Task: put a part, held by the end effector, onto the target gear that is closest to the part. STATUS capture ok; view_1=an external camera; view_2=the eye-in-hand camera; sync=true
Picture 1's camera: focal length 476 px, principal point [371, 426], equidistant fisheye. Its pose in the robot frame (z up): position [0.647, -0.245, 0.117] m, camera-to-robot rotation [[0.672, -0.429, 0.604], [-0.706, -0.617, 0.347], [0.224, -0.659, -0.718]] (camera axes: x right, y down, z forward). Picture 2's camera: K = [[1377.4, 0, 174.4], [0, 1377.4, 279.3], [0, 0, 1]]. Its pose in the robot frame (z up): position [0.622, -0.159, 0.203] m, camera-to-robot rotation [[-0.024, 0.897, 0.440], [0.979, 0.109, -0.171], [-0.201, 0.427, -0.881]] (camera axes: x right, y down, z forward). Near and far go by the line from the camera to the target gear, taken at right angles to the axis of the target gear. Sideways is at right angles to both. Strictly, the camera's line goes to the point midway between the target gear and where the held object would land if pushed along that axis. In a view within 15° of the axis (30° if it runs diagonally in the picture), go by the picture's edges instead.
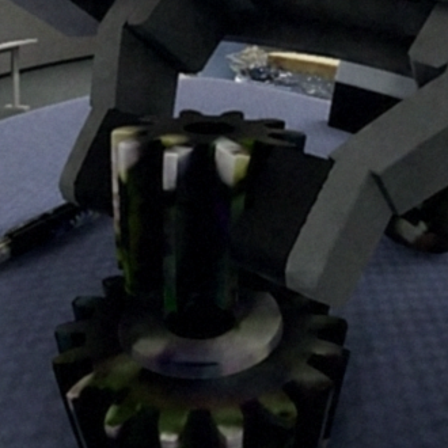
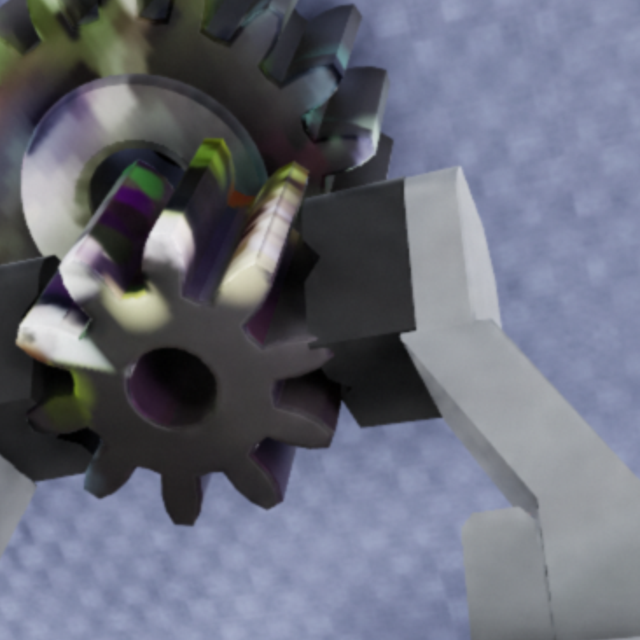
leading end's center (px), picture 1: [201, 264]
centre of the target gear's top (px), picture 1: [200, 312]
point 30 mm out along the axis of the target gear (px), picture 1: [208, 128]
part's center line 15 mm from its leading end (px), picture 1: [205, 186]
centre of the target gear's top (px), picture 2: [140, 203]
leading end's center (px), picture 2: [222, 271]
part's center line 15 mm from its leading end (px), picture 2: [194, 337]
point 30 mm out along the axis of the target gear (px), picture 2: [63, 333]
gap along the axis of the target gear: 2.5 mm
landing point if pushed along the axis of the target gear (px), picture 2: [226, 262]
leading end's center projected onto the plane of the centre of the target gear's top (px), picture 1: [201, 277]
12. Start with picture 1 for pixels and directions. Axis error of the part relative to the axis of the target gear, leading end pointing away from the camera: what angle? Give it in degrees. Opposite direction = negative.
1
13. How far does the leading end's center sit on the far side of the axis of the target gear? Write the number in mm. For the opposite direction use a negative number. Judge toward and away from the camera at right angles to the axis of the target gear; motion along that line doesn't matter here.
11.1
